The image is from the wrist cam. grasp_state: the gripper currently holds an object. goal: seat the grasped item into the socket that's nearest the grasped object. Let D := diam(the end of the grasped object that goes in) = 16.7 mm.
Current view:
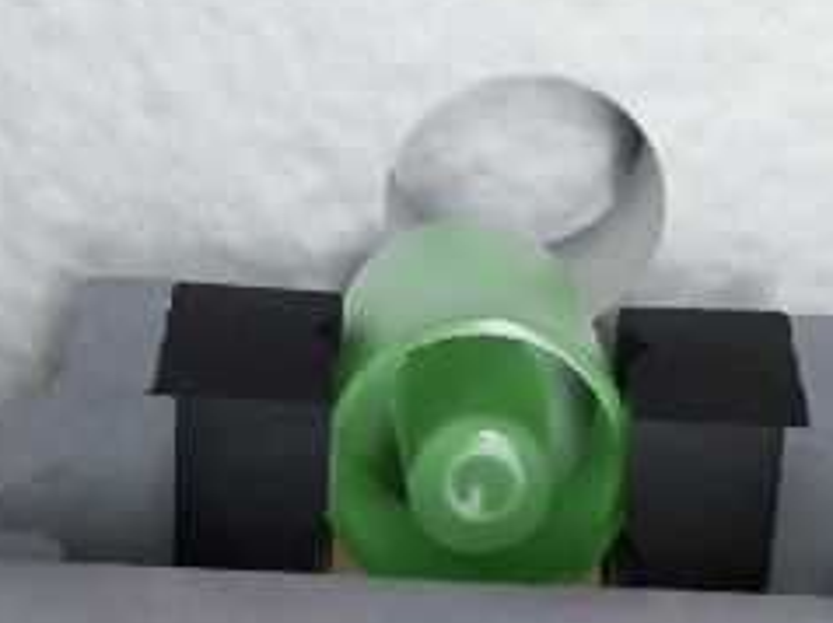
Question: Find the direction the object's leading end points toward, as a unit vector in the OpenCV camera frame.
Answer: [-0.08, -0.26, 0.96]
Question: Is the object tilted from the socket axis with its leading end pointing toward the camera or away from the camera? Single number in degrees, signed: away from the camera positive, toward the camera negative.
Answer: 6
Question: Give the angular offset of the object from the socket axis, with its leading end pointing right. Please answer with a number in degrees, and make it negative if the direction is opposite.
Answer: -1
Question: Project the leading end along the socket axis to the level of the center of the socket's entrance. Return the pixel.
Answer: (458, 274)
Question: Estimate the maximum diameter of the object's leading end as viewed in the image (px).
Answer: 252 px
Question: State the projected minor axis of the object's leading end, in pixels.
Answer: 239 px
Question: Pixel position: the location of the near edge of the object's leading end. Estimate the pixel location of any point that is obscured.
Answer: (449, 217)
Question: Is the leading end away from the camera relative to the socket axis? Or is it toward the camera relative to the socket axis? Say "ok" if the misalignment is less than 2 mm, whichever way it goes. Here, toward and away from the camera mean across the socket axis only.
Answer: away
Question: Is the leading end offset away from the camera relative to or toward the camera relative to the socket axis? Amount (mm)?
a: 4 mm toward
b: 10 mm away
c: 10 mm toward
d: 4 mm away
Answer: d
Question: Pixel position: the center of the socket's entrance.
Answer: (525, 206)
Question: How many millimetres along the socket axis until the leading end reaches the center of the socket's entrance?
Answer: 11 mm
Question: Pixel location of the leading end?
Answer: (462, 338)
